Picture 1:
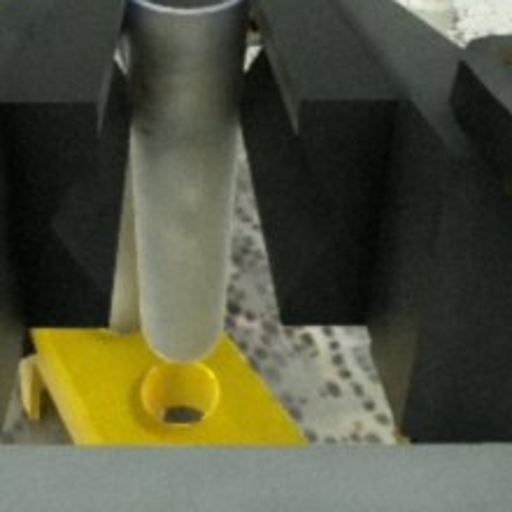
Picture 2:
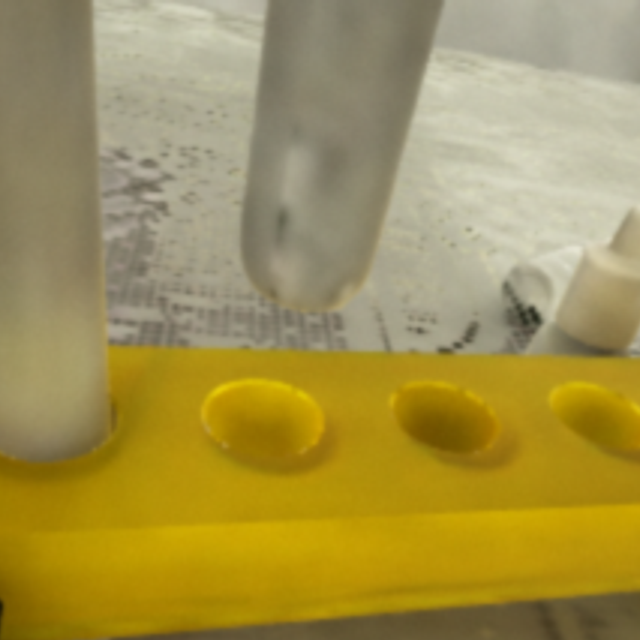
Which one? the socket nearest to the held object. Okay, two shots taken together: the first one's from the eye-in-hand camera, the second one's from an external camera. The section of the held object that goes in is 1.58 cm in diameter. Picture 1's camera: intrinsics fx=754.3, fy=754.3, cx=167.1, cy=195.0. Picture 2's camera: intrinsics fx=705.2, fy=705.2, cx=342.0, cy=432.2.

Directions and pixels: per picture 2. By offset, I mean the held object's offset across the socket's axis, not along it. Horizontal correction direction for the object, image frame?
left
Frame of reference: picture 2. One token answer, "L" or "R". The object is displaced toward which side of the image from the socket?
R
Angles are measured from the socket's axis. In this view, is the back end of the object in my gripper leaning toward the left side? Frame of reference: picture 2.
No
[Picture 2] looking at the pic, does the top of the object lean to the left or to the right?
right
